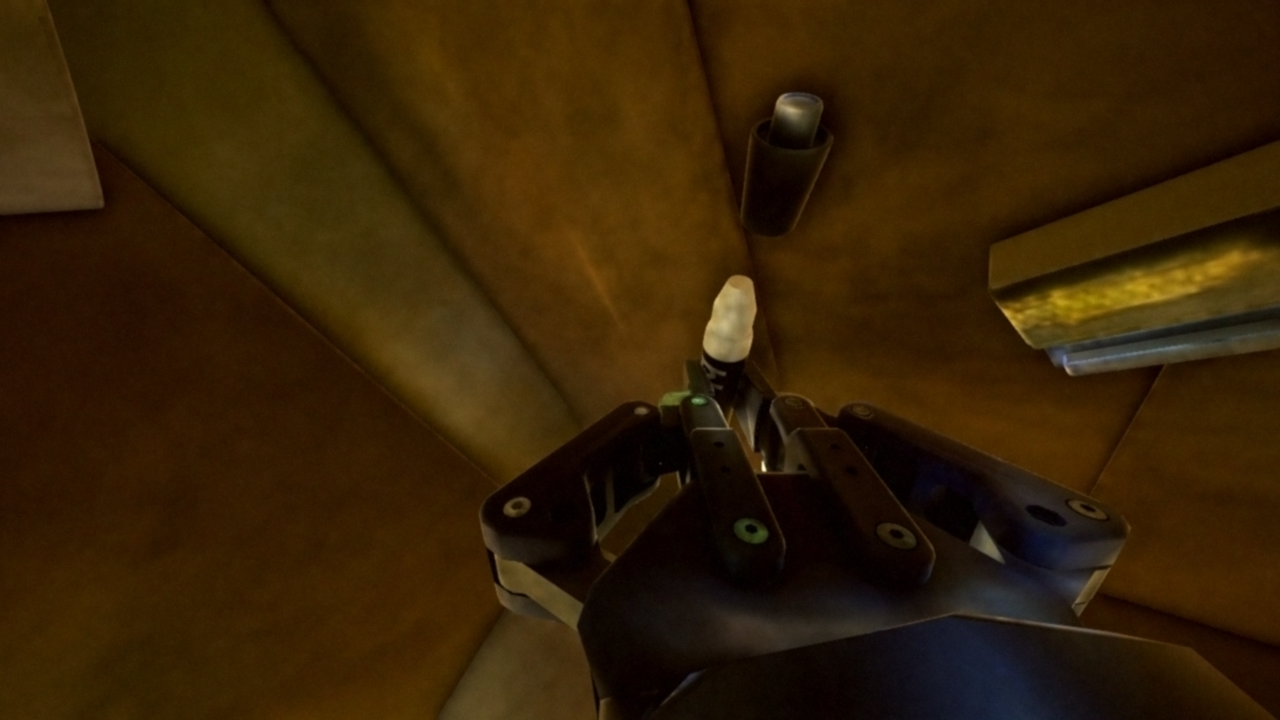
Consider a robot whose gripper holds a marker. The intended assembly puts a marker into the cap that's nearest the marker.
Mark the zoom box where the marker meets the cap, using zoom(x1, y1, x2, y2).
zoom(660, 100, 940, 380)
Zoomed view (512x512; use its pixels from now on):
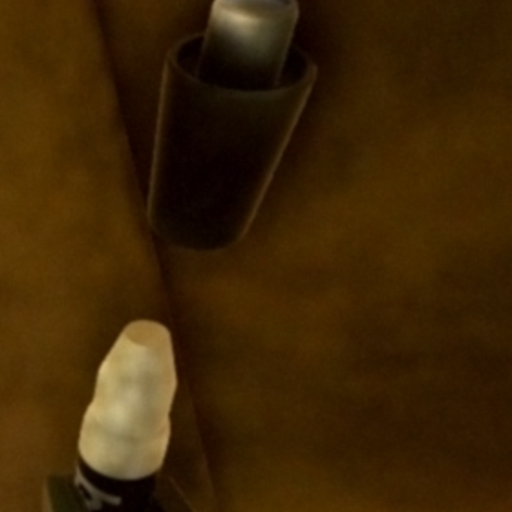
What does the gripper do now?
Swing the marker's tail end 6.5 deg away from the viewer, pivoting on its leading end. Shift the marker 3 mm to the right and 3 mm away from the viewer. Then slide it straight in.
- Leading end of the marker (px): [147, 333]
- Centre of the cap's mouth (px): [196, 219]
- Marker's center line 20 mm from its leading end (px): [128, 417]
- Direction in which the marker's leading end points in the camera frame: [0.01, -0.69, -0.72]
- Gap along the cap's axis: 21 mm
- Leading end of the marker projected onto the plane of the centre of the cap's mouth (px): [173, 227]
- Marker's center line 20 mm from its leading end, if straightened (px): [128, 409]
